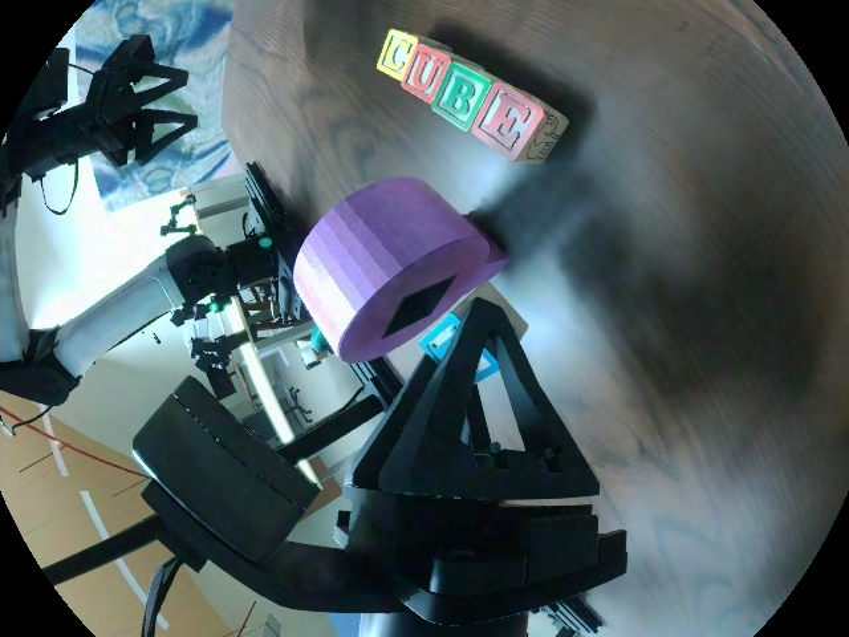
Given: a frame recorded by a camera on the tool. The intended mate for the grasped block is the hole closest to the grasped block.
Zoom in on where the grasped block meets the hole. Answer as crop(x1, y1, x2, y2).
crop(370, 190, 550, 370)
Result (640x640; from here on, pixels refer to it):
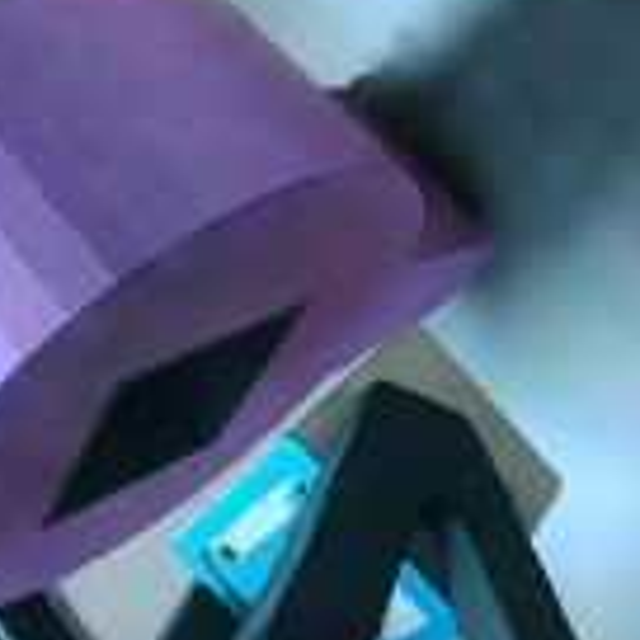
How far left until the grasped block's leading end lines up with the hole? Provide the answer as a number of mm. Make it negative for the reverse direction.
+10.4
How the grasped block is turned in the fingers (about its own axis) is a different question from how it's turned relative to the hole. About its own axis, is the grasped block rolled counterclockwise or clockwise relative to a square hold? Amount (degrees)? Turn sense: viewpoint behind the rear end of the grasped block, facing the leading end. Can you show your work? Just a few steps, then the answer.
Across its leading end, its midline runs from (220, 492) to (348, 375)
Square in the fingers, that would run from (218, 494) to (349, 374)
So it's rolled about 1° clockwise
Final answer: clockwise, 1°
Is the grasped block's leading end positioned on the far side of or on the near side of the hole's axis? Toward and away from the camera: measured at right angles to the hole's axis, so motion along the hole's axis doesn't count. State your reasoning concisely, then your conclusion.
Leading end at (289, 429), hole at (173, 416)
Gap along the axis ≈ 12.5 mm
Pushed straight in, it lands at (227, 356)
Its miss has a component of 12.7 px to the near side
Scale that way ≈ 2.32 px/mm
Offset = 12.7 / 2.32 = 5.5 mm
Final answer: near side
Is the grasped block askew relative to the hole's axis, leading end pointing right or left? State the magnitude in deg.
left, 4°
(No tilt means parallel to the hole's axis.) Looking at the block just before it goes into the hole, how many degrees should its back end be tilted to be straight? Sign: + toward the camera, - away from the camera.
+12°
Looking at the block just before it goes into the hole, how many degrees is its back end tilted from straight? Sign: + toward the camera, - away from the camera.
-12°
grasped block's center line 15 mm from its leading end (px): (371, 518)
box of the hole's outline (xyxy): [50, 308, 300, 522]
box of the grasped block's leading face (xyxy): [165, 314, 412, 544]
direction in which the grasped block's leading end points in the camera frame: [-0.68, -0.73, 0.05]
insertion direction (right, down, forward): [-0.60, -0.76, 0.26]
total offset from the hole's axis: 11.8 mm
